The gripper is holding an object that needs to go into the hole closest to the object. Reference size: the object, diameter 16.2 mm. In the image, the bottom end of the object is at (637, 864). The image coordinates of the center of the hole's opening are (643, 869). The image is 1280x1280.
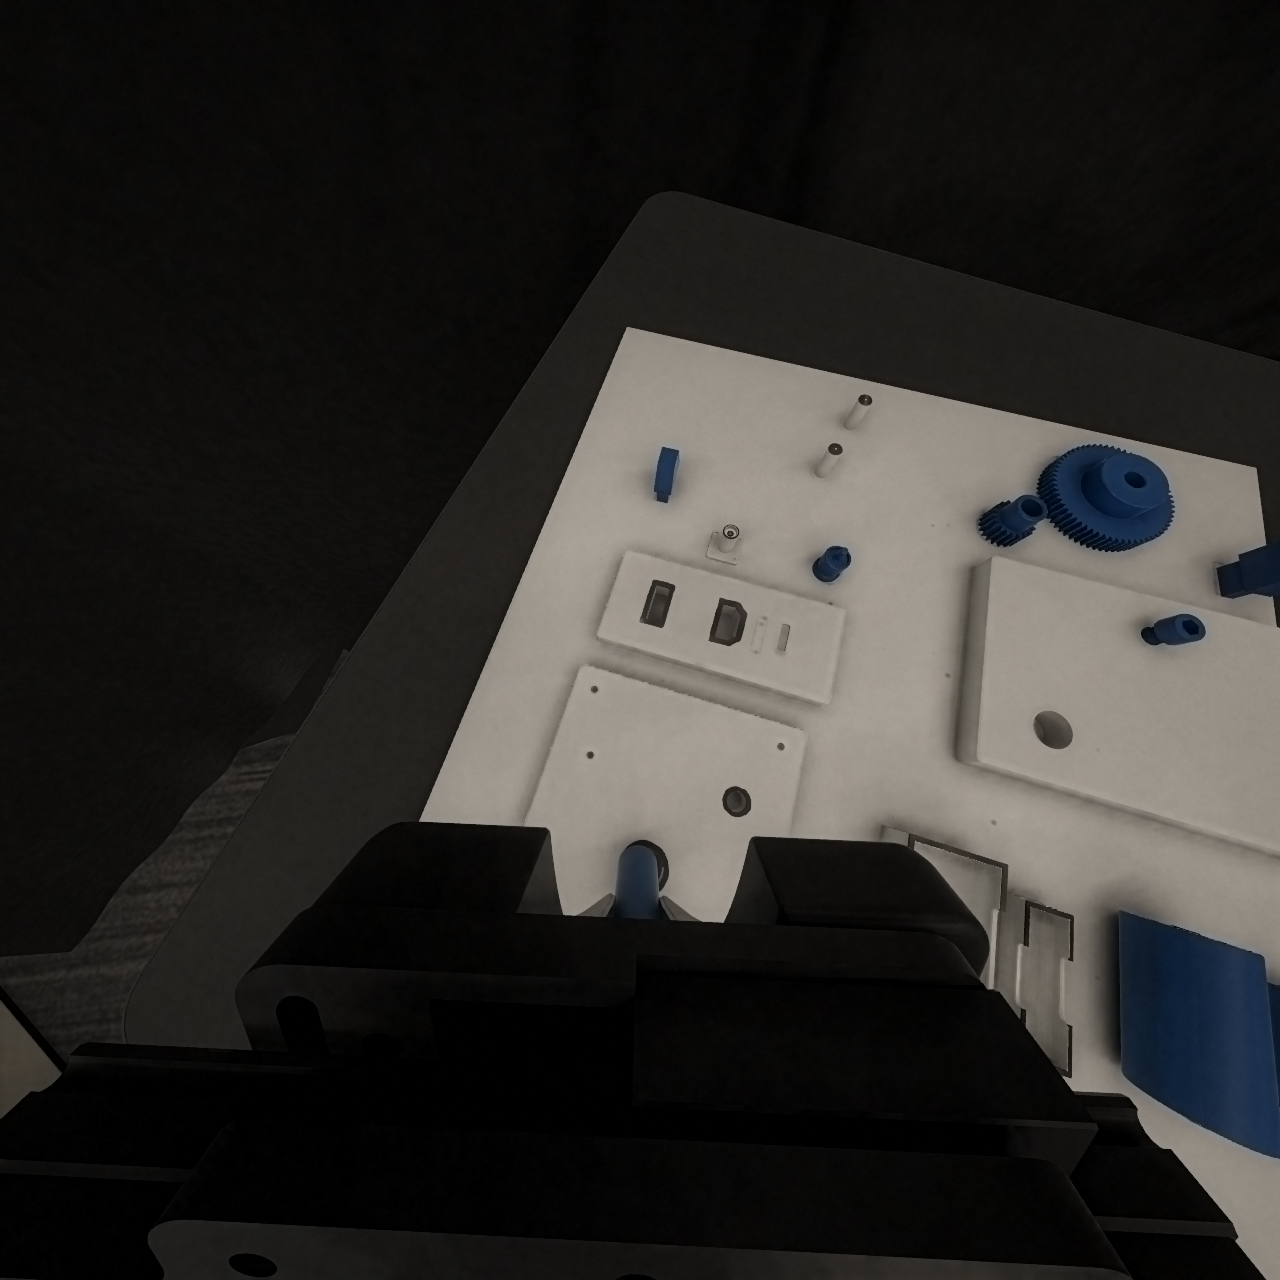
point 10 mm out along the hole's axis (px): (643, 875)
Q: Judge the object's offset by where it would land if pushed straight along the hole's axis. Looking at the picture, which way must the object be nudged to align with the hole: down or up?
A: Down
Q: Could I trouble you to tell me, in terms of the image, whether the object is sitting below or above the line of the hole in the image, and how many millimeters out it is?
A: Above, 3 mm
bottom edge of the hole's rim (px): (643, 892)
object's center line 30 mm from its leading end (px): (636, 910)
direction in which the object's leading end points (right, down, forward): [0.01, 0.02, 1.00]
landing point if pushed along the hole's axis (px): (637, 861)
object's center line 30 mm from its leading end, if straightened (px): (636, 885)
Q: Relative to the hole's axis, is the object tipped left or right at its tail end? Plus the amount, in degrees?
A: 0 degrees
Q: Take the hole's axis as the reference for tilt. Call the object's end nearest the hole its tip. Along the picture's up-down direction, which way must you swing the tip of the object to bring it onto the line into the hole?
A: Downward
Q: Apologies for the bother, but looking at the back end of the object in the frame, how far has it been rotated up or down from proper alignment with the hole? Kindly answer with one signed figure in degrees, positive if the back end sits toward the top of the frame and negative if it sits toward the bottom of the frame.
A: -15°
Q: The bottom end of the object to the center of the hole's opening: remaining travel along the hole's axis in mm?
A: Can't tell exactly when looking along the axis: about 0 to 13 mm. A side view would help.
